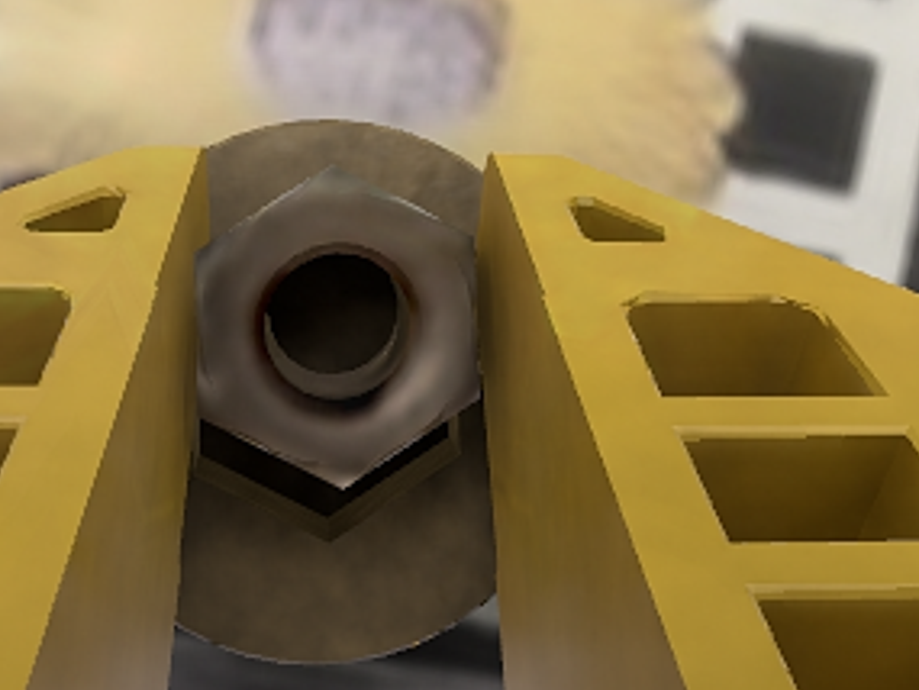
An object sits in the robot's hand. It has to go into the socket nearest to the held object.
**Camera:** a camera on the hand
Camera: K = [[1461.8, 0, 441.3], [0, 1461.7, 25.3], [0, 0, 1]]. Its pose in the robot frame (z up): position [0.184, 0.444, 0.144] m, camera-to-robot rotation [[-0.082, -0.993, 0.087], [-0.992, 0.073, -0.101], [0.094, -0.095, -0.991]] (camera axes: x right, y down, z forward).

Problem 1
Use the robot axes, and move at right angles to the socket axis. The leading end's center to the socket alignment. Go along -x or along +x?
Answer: -x

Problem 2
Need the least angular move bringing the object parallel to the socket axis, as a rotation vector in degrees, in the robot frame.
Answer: [0, 0, 0]

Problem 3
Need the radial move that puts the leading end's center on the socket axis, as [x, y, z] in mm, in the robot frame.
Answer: [-5.8, 1.1, 0.0]

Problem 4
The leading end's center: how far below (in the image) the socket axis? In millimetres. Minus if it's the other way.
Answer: -6

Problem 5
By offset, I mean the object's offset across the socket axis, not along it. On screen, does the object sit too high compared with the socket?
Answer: Yes

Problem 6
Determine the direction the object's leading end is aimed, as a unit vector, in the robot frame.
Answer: [0.00, 0.00, -1.00]

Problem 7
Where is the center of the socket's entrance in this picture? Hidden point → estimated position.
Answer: [324, 388]

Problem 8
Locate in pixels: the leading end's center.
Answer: [333, 309]

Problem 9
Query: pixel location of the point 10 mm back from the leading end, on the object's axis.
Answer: [336, 322]

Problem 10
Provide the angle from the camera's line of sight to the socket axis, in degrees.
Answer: 8.5°

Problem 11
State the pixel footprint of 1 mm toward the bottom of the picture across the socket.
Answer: 13.8

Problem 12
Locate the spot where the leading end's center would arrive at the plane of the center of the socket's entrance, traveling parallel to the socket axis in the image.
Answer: [333, 308]

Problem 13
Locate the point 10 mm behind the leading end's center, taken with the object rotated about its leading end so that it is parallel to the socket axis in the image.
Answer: [336, 323]

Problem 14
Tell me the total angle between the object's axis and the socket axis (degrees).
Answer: 0.3°
